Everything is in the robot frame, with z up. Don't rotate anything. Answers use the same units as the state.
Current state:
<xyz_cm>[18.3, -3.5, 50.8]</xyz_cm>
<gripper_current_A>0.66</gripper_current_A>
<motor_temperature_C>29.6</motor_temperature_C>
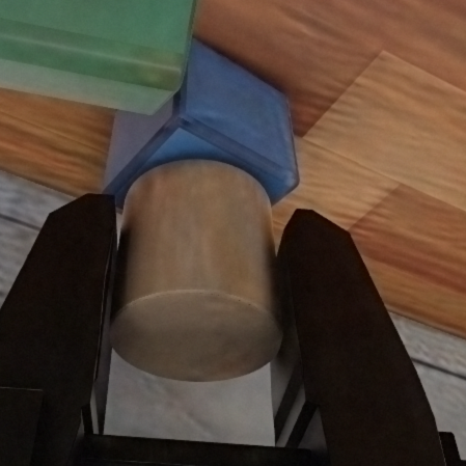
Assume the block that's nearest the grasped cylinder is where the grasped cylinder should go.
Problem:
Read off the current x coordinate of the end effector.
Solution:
18.3
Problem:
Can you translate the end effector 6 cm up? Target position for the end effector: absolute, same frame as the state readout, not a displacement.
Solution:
[18.3, -3.5, 56.8]
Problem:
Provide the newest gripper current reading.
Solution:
0.66 A
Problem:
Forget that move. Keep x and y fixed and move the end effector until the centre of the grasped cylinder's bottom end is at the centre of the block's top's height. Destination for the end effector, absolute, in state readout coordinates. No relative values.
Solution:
[18.3, -3.5, 50.6]
